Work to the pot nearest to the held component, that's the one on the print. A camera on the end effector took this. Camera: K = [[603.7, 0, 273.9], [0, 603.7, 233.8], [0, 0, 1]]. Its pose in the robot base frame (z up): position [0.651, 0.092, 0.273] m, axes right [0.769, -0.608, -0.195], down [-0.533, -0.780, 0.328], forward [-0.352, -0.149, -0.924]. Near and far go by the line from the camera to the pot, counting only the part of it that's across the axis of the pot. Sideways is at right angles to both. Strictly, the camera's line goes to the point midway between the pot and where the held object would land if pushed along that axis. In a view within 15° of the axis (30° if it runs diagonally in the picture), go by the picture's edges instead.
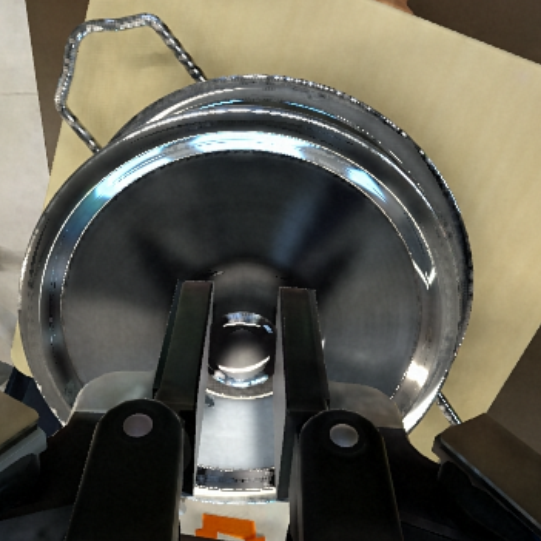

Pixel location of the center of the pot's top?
x=260, y=285
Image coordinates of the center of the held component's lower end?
x=242, y=324
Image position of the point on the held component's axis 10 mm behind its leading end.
x=242, y=347
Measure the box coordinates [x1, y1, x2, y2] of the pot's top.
[70, 77, 474, 454]
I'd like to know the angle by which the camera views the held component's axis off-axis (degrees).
28
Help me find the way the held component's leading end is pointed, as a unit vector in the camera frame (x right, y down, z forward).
[-0.03, -0.34, 0.94]
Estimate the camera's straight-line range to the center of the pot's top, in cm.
14.7 cm
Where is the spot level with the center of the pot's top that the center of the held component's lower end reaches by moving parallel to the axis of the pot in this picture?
x=255, y=301
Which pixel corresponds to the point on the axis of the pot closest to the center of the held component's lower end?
x=248, y=307
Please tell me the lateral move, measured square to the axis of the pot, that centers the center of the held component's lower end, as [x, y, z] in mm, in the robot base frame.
[3.8, 2.7, 0.0]
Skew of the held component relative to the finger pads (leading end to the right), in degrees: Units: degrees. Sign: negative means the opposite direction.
0
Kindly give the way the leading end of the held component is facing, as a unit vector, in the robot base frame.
[-0.18, 0.14, -0.97]
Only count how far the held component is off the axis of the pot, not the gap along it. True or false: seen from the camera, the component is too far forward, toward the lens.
False
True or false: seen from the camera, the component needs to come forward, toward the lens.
True
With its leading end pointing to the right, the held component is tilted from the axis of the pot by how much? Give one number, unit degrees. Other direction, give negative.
-12
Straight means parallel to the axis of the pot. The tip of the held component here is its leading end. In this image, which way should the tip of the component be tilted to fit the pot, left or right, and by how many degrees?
Right, 12 degrees
